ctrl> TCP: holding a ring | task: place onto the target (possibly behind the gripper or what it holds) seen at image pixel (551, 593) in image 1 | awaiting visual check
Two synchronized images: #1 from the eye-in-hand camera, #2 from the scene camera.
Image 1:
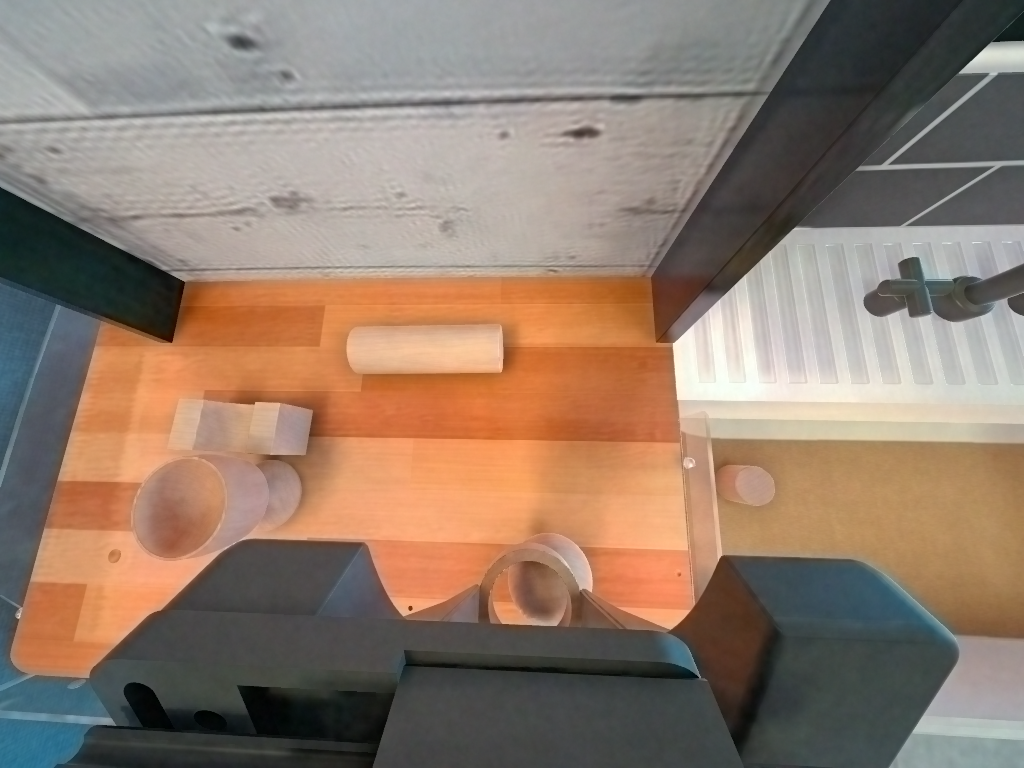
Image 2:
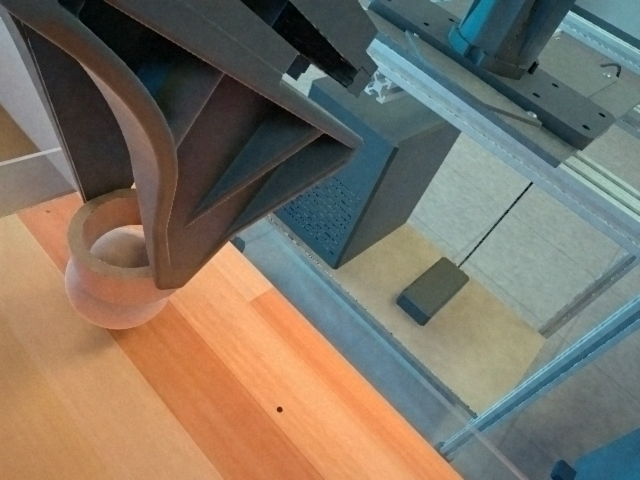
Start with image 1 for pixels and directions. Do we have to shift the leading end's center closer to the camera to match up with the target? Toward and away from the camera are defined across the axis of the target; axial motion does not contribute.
No

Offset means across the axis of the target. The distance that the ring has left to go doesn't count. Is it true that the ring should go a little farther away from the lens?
Yes

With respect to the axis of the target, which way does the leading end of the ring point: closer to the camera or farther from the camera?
Farther

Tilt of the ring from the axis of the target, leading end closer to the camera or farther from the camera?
Farther

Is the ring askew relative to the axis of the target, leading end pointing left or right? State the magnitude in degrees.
1 deg left
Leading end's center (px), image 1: (529, 594)
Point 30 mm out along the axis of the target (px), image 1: (556, 625)
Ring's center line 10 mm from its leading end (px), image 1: (529, 602)
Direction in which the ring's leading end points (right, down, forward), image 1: [0.04, 0.27, 0.96]
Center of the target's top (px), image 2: (121, 245)
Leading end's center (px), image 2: (136, 257)
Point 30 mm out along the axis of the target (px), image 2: (122, 187)
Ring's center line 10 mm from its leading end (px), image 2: (135, 240)
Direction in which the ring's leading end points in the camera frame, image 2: [-0.24, 0.64, 0.73]
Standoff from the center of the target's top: 3 mm
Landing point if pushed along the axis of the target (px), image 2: (136, 263)
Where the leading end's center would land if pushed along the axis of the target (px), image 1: (529, 591)

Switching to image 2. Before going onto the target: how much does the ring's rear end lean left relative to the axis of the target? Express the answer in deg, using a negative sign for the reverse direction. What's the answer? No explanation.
4
